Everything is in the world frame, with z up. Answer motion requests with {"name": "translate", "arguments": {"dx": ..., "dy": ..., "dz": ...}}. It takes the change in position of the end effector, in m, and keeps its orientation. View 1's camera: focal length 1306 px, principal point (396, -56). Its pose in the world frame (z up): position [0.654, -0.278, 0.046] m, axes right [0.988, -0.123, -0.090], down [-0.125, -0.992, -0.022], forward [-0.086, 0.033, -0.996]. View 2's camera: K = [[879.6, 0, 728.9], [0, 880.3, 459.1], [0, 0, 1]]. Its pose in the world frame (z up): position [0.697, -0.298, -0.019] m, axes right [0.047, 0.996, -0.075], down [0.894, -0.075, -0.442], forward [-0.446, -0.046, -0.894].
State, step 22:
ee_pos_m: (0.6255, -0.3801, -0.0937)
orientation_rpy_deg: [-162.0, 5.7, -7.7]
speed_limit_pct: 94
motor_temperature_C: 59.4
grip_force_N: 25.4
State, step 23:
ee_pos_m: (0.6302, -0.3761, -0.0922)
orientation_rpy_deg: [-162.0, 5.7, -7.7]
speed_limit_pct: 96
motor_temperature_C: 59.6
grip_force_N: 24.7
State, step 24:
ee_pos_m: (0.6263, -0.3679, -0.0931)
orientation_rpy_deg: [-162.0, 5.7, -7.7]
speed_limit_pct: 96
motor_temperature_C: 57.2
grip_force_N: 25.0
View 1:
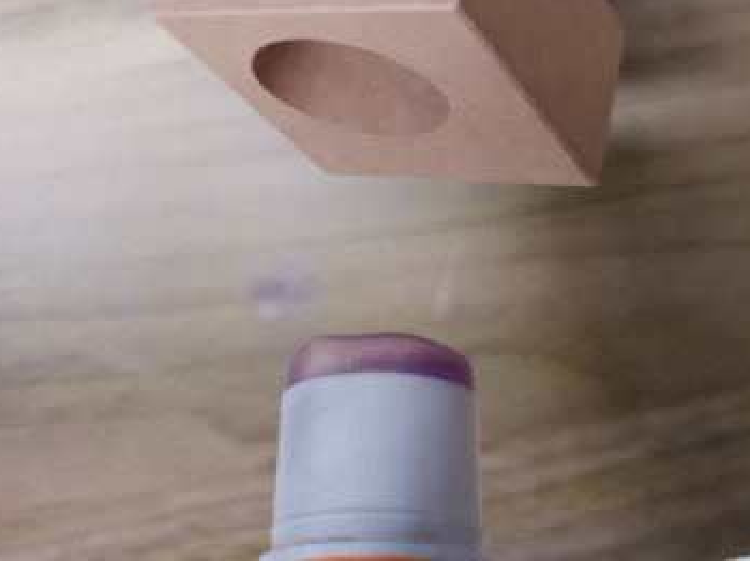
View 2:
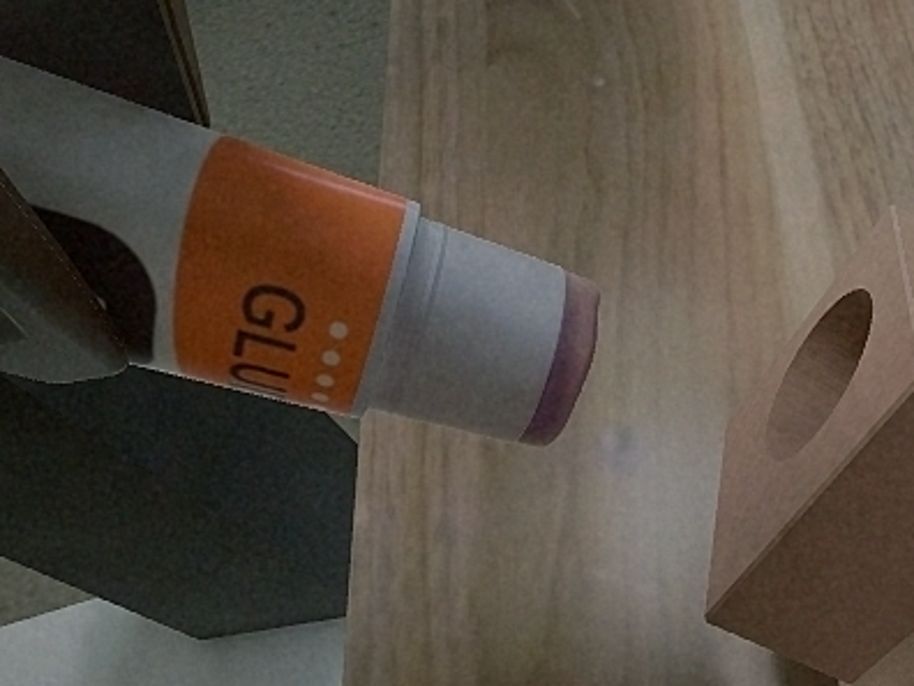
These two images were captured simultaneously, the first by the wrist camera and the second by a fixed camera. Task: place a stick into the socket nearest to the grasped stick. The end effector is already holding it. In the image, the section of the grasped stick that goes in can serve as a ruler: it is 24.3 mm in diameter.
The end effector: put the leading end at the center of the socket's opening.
{"name": "translate", "arguments": {"dx": -0.0009, "dy": 0.0326, "dz": -0.0087}}
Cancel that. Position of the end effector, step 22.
(0.6255, -0.3801, -0.0937)
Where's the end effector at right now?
(0.6263, -0.3679, -0.0931)
